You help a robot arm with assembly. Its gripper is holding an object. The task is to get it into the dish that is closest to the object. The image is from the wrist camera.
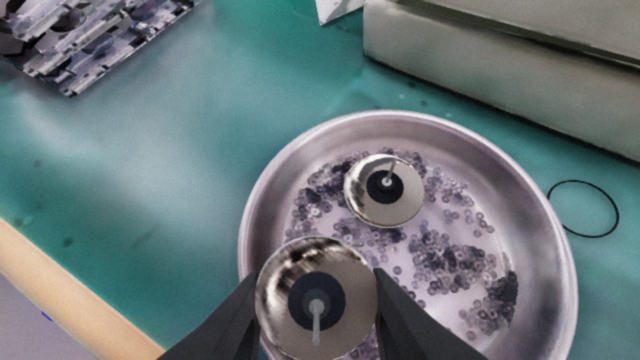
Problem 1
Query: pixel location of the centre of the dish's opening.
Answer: (401, 235)
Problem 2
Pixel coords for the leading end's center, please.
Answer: (316, 295)
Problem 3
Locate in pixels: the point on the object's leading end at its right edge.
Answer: (377, 295)
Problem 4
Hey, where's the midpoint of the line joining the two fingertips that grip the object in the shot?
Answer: (316, 283)
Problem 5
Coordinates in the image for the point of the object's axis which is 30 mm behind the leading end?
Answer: (316, 339)
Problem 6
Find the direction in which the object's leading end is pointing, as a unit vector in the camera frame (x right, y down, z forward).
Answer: [-0.01, 0.04, 1.00]
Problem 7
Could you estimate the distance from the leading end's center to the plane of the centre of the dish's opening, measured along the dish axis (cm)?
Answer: 1.5 cm
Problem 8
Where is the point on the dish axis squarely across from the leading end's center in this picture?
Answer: (411, 222)
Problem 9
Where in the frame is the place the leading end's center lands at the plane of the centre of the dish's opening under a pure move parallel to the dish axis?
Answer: (317, 301)
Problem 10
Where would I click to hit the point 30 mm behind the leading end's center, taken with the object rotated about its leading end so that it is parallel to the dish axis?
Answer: (314, 277)
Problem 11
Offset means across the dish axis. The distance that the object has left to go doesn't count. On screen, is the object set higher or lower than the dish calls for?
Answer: lower
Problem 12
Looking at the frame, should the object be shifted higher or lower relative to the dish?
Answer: Higher
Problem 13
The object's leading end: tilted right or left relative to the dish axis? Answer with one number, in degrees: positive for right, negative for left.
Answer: -0.9
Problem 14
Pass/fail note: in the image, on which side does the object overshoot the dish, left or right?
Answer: Left
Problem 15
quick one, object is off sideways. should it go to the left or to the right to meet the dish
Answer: to the right
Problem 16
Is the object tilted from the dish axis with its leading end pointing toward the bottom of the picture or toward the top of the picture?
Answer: Up
